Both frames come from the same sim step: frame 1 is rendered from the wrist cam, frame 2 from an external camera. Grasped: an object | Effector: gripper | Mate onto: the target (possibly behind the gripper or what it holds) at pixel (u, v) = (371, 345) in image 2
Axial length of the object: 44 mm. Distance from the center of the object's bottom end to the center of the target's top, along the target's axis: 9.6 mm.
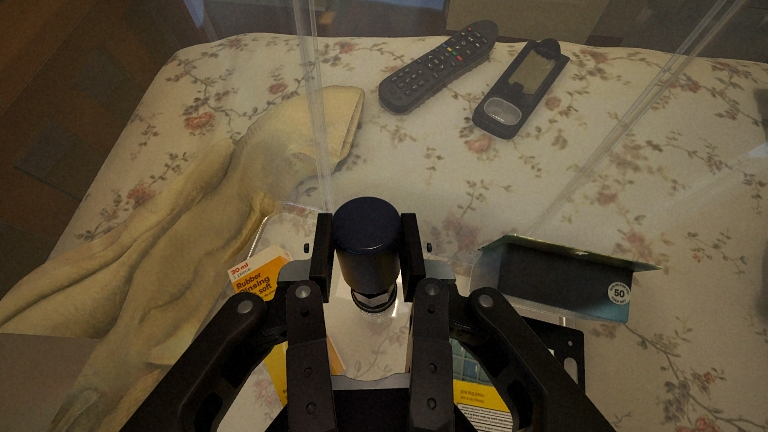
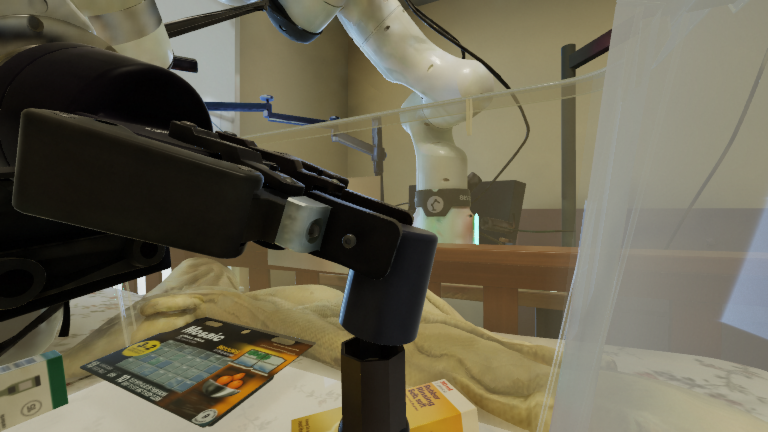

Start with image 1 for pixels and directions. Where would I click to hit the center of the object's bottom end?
(371, 266)
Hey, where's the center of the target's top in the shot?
(371, 275)
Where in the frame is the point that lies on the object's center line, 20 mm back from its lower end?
(368, 248)
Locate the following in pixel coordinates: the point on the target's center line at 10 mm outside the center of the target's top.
(370, 271)
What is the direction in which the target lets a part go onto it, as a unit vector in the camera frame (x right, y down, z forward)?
[0.01, 0.41, 0.91]
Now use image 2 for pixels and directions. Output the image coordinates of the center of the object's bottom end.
(377, 324)
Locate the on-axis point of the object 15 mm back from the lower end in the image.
(385, 291)
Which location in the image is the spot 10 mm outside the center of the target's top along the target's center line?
(371, 323)
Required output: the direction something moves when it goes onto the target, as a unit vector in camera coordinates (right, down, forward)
[0.02, 1.00, 0.03]
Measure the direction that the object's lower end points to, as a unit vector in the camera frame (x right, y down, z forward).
[-0.21, 0.98, 0.06]
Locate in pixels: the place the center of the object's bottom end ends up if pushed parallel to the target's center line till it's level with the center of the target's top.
(378, 346)
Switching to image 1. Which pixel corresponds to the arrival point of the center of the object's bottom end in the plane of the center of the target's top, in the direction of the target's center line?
(371, 270)
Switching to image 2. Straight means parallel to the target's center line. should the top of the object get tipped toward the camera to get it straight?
no
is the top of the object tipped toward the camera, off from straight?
yes
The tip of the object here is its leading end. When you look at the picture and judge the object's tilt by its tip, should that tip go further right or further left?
The tip should go further right.
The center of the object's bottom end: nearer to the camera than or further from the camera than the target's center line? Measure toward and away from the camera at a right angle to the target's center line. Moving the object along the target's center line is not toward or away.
Nearer
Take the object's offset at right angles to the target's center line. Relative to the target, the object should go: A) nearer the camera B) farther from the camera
B
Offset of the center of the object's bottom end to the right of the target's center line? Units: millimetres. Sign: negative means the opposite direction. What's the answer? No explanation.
3
